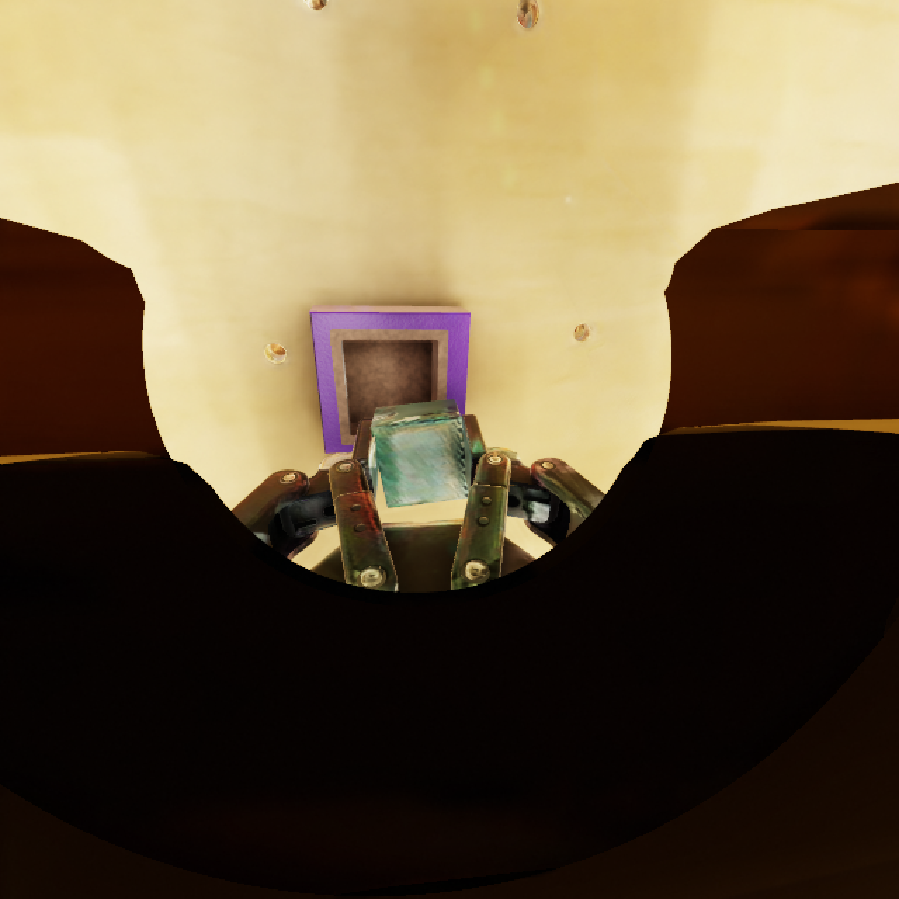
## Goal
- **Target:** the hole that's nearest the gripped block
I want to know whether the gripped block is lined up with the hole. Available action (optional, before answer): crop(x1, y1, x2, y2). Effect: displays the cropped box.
crop(230, 220, 540, 530)
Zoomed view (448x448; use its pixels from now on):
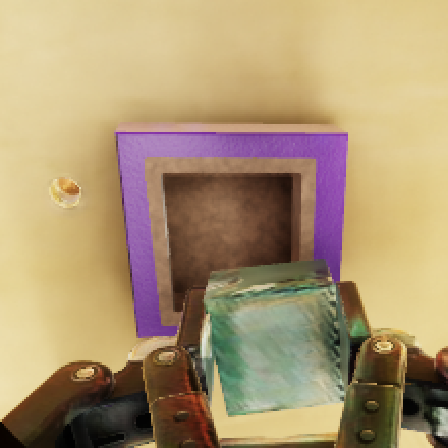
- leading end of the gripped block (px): (276, 319)
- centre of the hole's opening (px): (234, 244)
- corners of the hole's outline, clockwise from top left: (160, 173), (302, 172), (298, 306), (171, 312)
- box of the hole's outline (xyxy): [160, 172, 302, 312]
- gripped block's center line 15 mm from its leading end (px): (276, 338)
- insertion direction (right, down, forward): [-0.21, -0.44, 0.87]
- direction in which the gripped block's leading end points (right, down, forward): [-0.08, -0.42, 0.90]
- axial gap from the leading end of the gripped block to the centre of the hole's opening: 7 mm
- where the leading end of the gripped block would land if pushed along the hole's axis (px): (273, 311)
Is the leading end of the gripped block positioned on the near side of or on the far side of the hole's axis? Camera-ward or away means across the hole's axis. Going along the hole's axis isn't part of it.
far side
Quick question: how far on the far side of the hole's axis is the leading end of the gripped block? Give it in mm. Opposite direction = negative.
27
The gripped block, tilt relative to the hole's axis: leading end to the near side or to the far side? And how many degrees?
4° to the far side
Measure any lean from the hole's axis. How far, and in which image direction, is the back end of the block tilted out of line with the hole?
7° to the left
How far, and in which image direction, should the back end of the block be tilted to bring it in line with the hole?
7° to the right
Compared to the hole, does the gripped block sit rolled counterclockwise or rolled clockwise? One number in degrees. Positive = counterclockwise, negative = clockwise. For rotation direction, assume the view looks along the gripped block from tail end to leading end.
8
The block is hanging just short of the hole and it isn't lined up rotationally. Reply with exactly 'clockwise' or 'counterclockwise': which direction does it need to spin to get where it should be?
clockwise
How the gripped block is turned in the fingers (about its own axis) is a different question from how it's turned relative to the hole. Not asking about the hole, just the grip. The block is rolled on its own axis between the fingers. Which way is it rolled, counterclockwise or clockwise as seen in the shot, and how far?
Counterclockwise, 6°
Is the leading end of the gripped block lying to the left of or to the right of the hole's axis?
right
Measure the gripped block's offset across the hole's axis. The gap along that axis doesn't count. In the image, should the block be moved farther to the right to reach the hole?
No
